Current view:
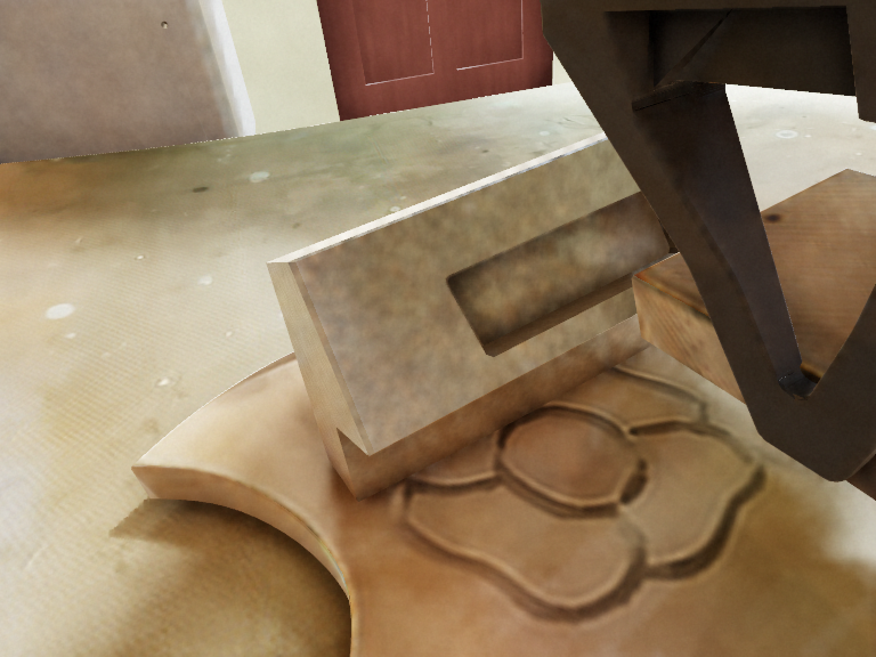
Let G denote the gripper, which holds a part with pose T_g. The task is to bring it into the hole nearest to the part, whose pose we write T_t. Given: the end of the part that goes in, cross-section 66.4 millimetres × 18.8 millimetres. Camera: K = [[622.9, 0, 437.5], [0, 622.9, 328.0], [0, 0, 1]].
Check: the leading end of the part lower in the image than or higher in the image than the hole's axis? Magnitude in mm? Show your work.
Leading end at (745, 250), hole at (585, 262)
Gap along the axis ≈ 18.5 mm
Pushed straight in, it lands at (681, 251)
Its miss has a component of 9.2 px up in the image
Scale that way ≈ 4.27 px/mm
Offset = 9.2 / 4.27 = 2.2 mm
Answer: higher, 2.2 mm
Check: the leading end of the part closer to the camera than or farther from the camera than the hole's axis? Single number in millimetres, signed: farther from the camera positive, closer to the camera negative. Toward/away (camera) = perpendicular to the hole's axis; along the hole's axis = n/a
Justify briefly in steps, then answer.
Leading end at (745, 250), hole at (585, 262)
Gap along the axis ≈ 18.5 mm
Pushed straight in, it lands at (681, 251)
Its miss has a component of 95.2 px farther from the camera
Scale that way ≈ 3.34 px/mm
Offset = 95.2 / 3.34 = 28.5 mm
Answer: 28.5
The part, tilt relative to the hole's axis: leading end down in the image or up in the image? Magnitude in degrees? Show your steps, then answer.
Leading end at (745, 250)
10 mm back along its center line: (787, 268)
If it were straight, that would be at (788, 248)
The difference has a component of 19.5 px down in the image
At about 4.93 px/mm, that's 19.5 / 4.93 = 4.0 mm
Its back end leans asin(4.0 / 10) = 24° that way, so its leading end points up in the image
Answer: up, 24°
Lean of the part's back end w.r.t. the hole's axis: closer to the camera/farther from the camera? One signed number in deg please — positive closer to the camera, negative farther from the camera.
-7
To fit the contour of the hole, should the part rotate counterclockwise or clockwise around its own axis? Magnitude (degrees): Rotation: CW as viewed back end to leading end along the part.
clockwise, 1°
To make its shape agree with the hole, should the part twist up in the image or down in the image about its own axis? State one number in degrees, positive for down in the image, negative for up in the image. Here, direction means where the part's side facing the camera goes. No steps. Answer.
-1
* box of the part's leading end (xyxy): [633, 167, 843, 336]
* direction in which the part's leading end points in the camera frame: [-0.49, -0.47, 0.74]
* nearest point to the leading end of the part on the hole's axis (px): (643, 262)
